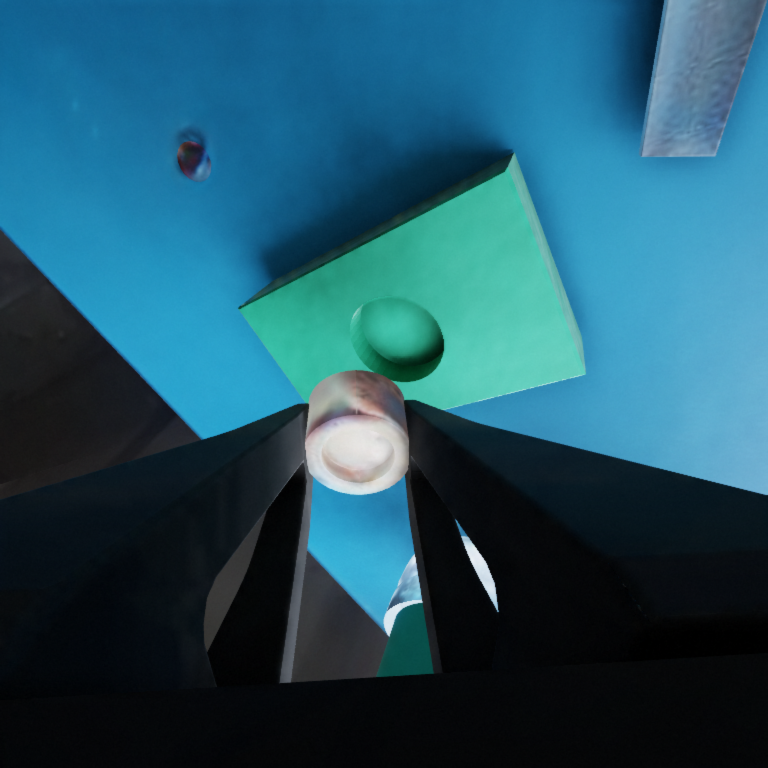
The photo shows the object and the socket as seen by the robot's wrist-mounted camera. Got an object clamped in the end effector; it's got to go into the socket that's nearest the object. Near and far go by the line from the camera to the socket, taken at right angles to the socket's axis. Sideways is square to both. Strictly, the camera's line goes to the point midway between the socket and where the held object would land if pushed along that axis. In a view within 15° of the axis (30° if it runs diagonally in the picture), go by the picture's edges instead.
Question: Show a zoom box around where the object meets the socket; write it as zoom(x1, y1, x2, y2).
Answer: zoom(220, 160, 520, 460)
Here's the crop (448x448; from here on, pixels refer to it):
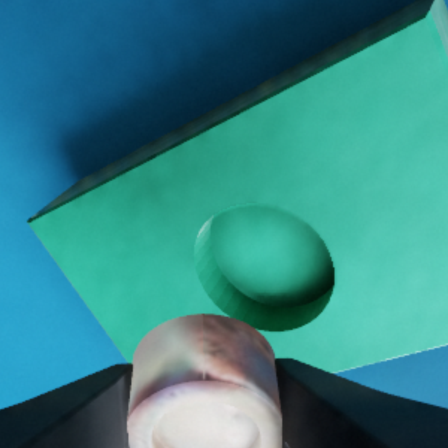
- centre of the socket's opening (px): (261, 271)
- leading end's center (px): (204, 370)
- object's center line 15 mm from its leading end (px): (205, 443)
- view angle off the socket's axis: 34°
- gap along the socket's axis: 3.0 cm
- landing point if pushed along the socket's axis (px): (260, 272)
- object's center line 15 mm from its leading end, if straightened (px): (166, 438)
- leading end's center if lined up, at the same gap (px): (206, 369)

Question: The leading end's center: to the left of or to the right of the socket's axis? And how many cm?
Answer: 0.0 cm
